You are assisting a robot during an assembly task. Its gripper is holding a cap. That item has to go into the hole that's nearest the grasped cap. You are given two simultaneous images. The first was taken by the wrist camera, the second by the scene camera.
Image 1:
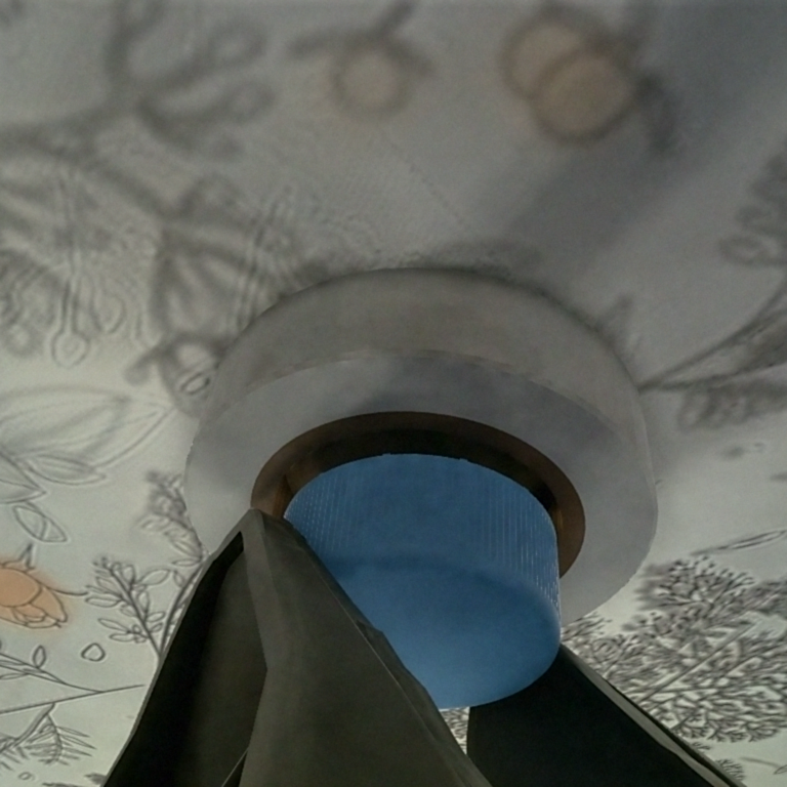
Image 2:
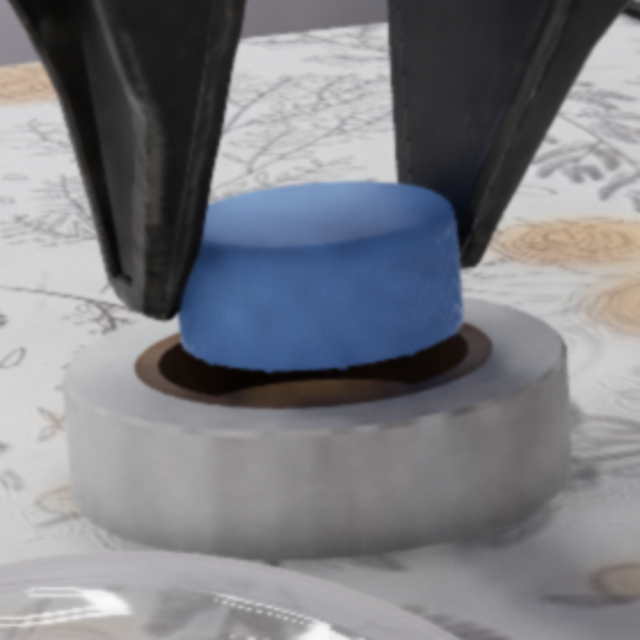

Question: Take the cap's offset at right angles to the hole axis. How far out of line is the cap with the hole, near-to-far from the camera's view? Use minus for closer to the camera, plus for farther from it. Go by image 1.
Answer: -2.0 mm
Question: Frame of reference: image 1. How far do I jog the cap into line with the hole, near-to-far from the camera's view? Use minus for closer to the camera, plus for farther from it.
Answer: +2.0 mm
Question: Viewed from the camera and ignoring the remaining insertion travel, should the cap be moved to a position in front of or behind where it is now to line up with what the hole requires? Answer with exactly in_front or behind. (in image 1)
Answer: behind
